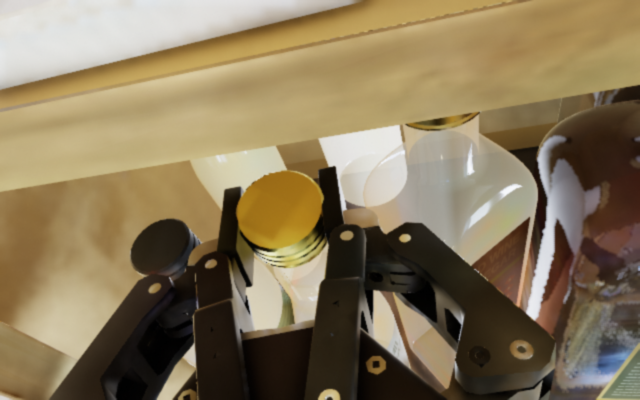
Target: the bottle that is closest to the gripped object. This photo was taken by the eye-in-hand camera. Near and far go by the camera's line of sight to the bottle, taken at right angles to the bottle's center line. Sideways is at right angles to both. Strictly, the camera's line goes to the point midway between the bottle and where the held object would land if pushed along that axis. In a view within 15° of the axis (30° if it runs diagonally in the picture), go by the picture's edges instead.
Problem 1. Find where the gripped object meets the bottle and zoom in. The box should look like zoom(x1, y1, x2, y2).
zoom(210, 150, 380, 320)
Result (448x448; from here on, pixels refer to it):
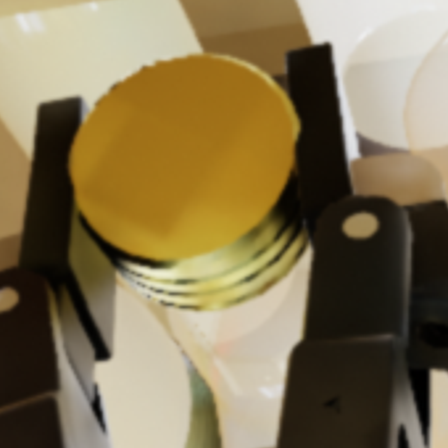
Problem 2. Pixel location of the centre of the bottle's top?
[258, 286]
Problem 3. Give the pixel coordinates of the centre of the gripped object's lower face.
[211, 205]
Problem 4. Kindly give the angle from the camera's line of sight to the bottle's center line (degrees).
33.8
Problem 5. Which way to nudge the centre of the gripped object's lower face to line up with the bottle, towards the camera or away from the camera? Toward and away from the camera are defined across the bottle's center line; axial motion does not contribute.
Towards
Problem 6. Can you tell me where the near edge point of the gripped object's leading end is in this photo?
[261, 295]
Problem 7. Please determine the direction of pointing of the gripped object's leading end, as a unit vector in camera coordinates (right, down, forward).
[0.18, 0.47, 0.87]
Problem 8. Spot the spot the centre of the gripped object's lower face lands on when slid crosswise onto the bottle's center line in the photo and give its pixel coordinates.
[218, 213]
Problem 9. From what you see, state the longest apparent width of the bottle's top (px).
193
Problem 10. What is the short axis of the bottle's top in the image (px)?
160
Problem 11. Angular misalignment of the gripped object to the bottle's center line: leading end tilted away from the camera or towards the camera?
Away
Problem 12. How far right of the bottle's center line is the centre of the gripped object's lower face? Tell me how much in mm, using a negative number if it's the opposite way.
-0.3
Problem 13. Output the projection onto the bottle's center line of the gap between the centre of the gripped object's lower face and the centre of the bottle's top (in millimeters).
22.6
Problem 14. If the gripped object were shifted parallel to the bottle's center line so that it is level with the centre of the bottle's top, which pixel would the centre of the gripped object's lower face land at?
[252, 278]
